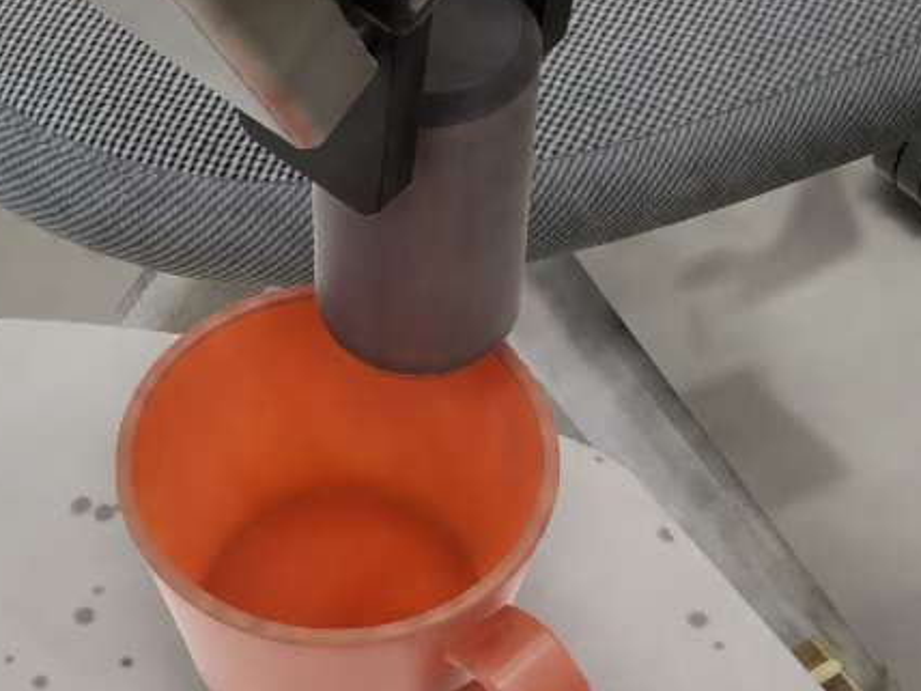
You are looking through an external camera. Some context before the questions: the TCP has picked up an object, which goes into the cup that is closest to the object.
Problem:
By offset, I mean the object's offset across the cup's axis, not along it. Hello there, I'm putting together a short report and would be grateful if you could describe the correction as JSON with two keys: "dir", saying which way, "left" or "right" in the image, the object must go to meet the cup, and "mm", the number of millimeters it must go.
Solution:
{"dir": "left", "mm": 11}
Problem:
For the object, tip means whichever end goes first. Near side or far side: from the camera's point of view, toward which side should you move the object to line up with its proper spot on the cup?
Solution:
Near side
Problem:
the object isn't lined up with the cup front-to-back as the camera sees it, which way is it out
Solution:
back, away from the camera
